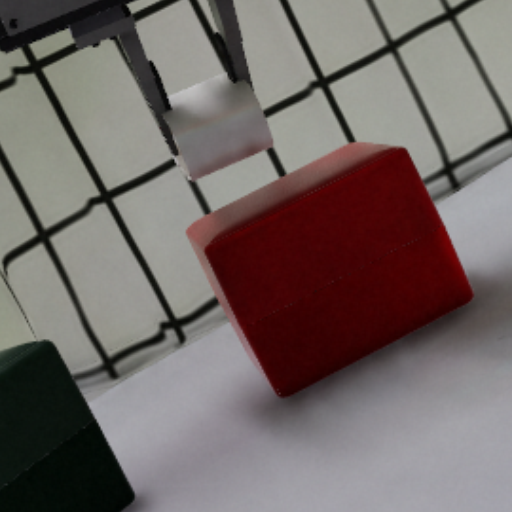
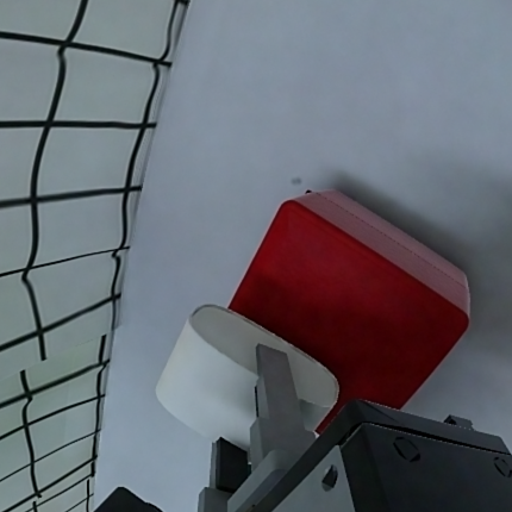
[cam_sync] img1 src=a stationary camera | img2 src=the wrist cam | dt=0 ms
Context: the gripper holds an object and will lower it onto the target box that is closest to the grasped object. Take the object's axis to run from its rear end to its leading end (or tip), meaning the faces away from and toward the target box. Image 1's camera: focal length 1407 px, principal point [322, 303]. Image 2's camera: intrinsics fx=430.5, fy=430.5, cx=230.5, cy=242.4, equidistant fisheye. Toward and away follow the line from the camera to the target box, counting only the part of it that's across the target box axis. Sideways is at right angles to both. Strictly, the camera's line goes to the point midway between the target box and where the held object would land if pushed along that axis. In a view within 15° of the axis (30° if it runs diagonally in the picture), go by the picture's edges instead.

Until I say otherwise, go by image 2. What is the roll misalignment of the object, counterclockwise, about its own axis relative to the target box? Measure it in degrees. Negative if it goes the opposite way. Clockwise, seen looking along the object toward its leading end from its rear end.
0

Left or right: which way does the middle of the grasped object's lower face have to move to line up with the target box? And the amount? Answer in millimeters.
Right, 15.2 mm

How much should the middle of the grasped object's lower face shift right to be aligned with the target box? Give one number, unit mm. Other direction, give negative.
15.2

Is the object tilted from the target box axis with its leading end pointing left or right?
Left

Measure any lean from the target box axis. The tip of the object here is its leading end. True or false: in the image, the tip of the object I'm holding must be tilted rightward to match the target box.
True

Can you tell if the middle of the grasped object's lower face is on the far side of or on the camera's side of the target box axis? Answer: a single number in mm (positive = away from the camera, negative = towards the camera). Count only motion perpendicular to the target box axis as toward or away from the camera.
20.9
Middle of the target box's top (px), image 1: [285, 184]
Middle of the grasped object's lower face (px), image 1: [224, 158]
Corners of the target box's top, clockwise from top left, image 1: [197, 217], [345, 142], [384, 147], [215, 232]
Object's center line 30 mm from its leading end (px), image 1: [201, 101]
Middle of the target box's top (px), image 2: [322, 343]
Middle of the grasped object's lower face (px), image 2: [256, 369]
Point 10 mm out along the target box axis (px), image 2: [315, 352]
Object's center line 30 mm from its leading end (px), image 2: [236, 404]
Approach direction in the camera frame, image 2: [0.48, -0.19, 0.85]
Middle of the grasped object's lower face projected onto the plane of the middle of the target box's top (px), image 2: [275, 350]
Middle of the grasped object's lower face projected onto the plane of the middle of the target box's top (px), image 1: [245, 199]

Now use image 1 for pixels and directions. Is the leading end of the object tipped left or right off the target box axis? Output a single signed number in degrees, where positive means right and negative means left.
-5

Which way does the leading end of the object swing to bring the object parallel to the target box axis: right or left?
Right
